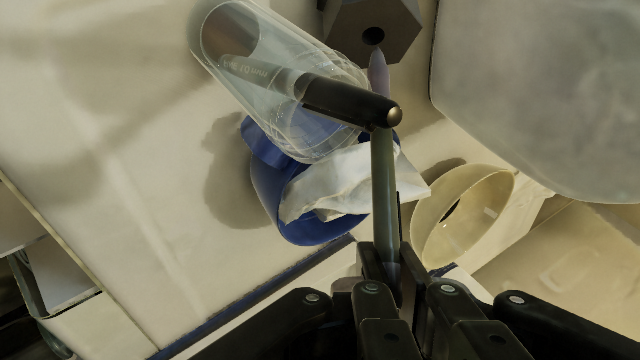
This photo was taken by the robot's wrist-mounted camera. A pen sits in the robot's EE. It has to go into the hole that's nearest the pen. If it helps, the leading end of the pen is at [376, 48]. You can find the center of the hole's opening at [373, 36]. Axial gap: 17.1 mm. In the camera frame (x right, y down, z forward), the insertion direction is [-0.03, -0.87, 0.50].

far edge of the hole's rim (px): [374, 45]
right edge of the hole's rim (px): [384, 33]
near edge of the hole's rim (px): [371, 26]
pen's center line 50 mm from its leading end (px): [380, 127]
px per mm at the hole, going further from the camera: 1.4
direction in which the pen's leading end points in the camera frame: [0.03, -0.88, 0.48]
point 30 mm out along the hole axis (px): [378, 76]
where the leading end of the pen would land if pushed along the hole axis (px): [373, 26]
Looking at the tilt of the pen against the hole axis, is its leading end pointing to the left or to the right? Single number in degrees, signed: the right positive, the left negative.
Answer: +4
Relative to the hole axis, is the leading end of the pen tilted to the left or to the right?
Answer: right
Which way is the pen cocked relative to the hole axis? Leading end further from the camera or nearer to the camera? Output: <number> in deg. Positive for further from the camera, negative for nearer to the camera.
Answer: 0
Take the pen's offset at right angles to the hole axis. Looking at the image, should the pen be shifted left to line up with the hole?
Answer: Yes
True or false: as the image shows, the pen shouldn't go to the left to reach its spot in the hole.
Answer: False
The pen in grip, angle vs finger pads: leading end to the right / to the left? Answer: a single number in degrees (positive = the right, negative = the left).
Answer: +1
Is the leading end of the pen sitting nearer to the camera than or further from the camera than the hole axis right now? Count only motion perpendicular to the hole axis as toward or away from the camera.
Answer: nearer
